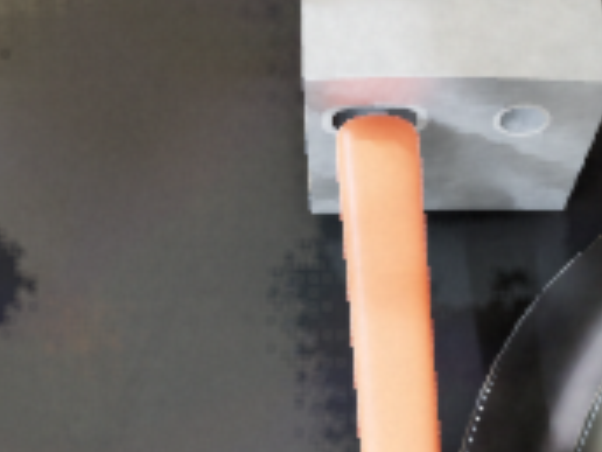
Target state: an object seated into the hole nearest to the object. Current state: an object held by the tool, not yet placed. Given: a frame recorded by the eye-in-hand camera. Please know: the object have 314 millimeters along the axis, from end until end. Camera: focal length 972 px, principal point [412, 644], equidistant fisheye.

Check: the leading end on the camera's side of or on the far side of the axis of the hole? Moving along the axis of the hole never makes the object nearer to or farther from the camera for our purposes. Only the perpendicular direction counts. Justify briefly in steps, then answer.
Leading end at [375, 120], hole at [375, 120]
Gap along the axis ≈ 1.5 mm
Pushed straight in, it lands at [375, 114]
Its miss has a component of 5.4 px towards the camera
Scale that way ≈ 2.69 px/mm
Offset = 5.4 / 2.69 = 2.0 mm
Answer: camera's side

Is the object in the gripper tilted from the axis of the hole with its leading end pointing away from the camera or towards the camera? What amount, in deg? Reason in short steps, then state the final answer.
Leading end at [375, 120]
50 mm back along its center line: [392, 335]
If it were straight, that would be at [388, 337]
The difference has a component of 2.0 px towards the camera
At about 2.03 px/mm, that's 2.0 / 2.03 = 1.0 mm
Its tail end leans asin(1.0 / 50) = 1° that way, so its leading end points away from the camera
Answer: away, 1°
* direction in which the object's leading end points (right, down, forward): [-0.07, -0.99, 0.09]
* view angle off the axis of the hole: 55°
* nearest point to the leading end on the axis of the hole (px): [375, 125]
